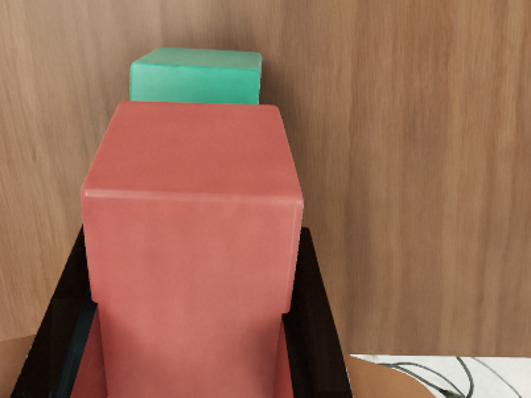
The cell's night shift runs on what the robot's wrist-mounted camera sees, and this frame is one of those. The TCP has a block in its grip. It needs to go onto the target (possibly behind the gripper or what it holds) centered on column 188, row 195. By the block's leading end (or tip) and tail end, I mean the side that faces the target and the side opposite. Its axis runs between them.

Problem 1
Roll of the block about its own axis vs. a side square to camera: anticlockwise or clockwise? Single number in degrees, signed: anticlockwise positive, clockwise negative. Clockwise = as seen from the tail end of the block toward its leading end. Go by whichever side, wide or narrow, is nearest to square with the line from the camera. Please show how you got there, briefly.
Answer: Across its leading end, its midline runs from [127, 228] to [266, 234]
Square to the camera, that would run from [127, 225] to [265, 237]
So it's rolled about 3° anticlockwise
=> 3

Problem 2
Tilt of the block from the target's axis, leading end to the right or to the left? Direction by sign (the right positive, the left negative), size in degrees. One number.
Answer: -9

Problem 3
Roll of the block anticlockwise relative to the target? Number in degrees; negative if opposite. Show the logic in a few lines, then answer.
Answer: Across its leading end, its midline runs from [127, 228] to [266, 234]
Matched to the target, that would run from [127, 227] to [266, 235]
So it's rolled about 1° anticlockwise
=> 1

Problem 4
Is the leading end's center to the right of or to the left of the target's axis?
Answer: right

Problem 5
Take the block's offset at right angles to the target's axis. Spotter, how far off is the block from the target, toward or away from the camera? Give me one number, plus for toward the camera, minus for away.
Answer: -2.5 mm

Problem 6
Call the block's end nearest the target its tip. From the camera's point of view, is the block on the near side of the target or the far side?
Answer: The far side.

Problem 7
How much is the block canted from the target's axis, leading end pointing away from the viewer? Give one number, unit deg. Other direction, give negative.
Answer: -8

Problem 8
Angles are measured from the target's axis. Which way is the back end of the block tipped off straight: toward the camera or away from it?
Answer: The back end is tipped away from the camera.
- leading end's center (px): [196, 231]
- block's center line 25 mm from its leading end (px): [188, 331]
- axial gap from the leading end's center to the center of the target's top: 9.7 mm
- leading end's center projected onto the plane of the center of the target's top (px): [202, 211]
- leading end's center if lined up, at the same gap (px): [180, 214]
